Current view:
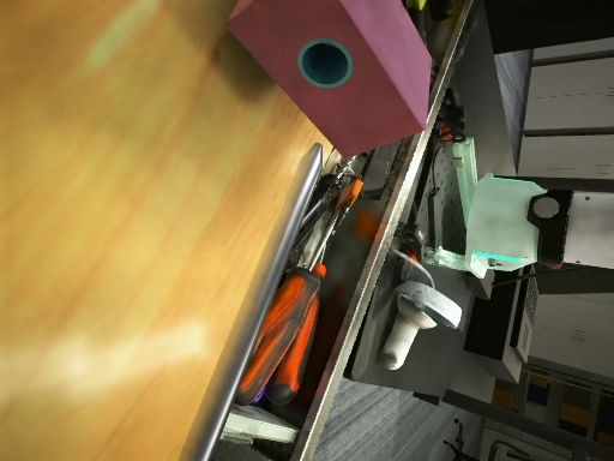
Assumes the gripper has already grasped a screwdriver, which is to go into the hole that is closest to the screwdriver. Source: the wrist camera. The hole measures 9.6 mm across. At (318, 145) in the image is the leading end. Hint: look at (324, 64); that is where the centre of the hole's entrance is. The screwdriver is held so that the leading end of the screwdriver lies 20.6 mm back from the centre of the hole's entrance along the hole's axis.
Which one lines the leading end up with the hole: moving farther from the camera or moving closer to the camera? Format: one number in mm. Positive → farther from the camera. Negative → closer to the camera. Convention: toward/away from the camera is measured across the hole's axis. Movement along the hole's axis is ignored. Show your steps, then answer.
Leading end at (318, 145), hole at (324, 64)
Gap along the axis ≈ 20.6 mm
Pushed straight in, it lands at (338, 72)
Its miss has a component of 3.5 px farther from the camera
Scale that way ≈ 4.15 px/mm
Offset = 3.5 / 4.15 = 0.8 mm
Answer: -0.8
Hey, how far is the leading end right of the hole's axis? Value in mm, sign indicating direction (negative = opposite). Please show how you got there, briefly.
Leading end at (318, 145), hole at (324, 64)
Gap along the axis ≈ 20.6 mm
Pushed straight in, it lands at (338, 72)
Its miss has a component of 14.9 px right
Scale that way ≈ 4.81 px/mm
Offset = 14.9 / 4.81 = 3.1 mm
Answer: 3.1
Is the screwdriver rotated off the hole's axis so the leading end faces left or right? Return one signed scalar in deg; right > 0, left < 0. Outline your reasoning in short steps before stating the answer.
Leading end at (318, 145)
50 mm back along its center line: (200, 435)
If it were straight, that would be at (234, 456)
The difference has a component of 40.2 px left
At about 7.82 px/mm, that's 40.2 / 7.82 = 5.1 mm
Its back end leans asin(5.1 / 50) = 6° that way, so its leading end points right
Answer: 6
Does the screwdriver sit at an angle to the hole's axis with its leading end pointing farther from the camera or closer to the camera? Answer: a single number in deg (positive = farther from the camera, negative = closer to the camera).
-10
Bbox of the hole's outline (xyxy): [302, 43, 348, 84]
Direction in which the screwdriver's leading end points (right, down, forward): [0.34, -0.88, 0.33]
